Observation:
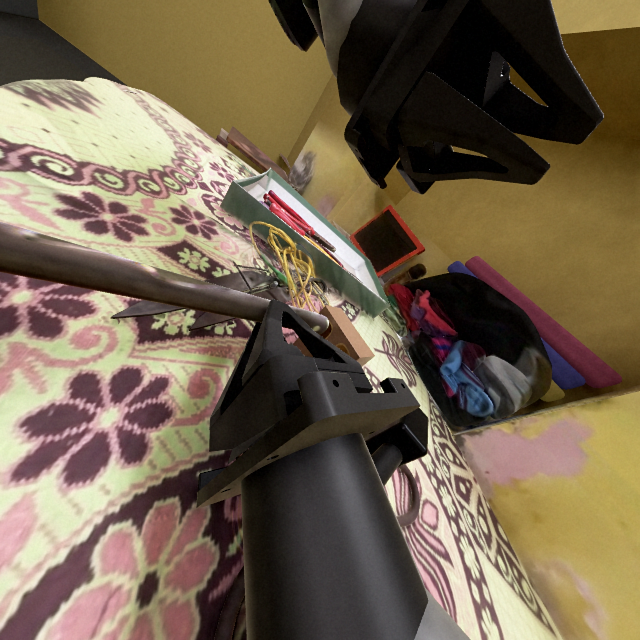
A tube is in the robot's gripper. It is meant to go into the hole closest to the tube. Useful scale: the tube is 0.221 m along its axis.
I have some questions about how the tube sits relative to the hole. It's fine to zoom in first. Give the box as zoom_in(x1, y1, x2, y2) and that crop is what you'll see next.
zoom_in(260, 280, 360, 380)
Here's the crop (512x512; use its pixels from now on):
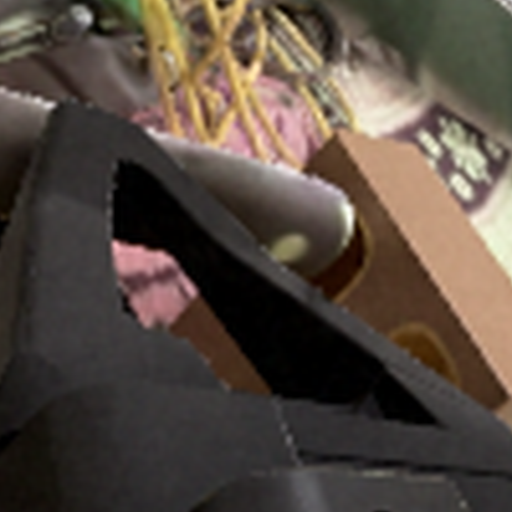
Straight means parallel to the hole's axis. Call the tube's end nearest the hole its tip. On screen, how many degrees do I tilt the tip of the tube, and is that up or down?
5°, up
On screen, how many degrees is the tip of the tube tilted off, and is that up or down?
5°, down
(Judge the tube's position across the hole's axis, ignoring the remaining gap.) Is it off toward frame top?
Yes
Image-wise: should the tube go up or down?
Down
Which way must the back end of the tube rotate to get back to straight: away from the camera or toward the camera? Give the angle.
Toward the camera, 3°
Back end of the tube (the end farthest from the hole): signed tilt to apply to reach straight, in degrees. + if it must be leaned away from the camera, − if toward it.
-3°
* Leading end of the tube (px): (322, 232)
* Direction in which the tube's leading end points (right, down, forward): [0.71, 0.19, 0.68]
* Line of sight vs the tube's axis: 46 degrees
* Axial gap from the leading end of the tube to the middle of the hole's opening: 2.1 mm
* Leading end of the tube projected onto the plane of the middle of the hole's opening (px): (329, 233)
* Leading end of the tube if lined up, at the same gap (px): (318, 253)
